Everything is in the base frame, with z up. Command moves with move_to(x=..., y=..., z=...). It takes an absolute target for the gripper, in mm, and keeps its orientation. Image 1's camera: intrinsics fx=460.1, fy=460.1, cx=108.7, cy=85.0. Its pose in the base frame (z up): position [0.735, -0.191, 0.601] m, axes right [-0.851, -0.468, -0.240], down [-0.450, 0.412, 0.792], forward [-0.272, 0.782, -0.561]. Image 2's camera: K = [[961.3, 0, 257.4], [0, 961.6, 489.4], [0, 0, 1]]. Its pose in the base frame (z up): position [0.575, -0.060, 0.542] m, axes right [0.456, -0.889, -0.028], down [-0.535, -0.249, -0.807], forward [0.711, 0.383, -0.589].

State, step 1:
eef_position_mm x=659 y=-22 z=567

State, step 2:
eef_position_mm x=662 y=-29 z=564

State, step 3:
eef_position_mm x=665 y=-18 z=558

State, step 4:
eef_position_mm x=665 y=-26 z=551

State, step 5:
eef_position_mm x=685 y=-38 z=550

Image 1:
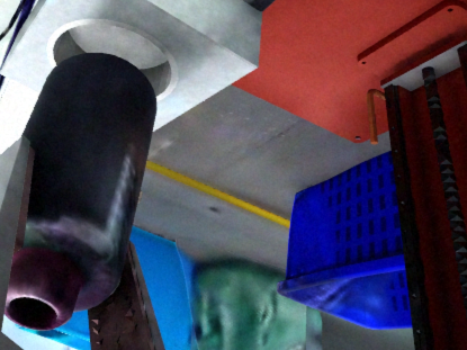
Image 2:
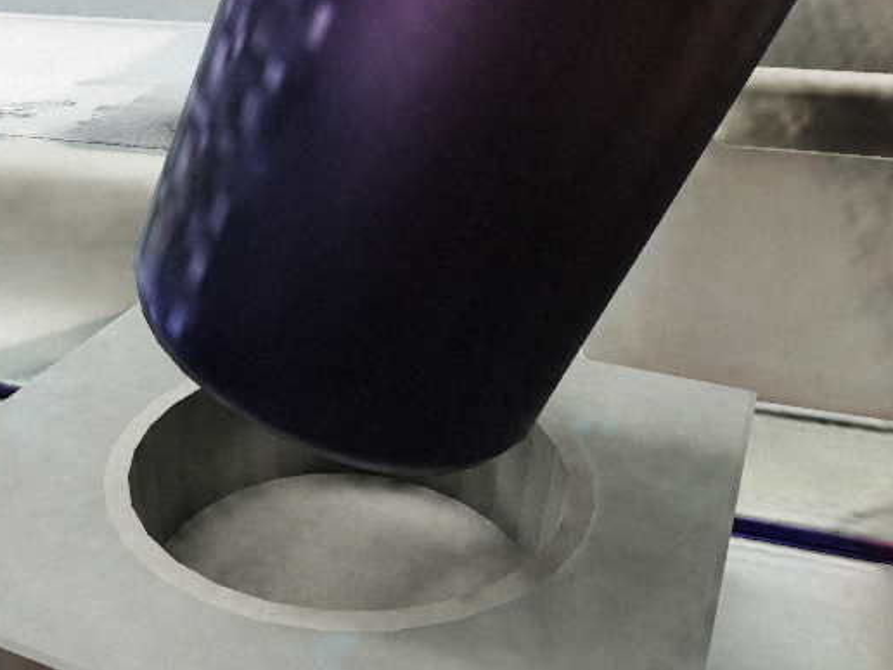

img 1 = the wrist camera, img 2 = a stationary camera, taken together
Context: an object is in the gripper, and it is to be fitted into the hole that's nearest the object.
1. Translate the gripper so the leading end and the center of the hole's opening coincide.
move_to(x=685, y=-40, z=532)
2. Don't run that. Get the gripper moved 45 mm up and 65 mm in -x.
move_to(x=620, y=-38, z=595)
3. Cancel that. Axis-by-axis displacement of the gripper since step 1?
x=26 y=-16 z=-17
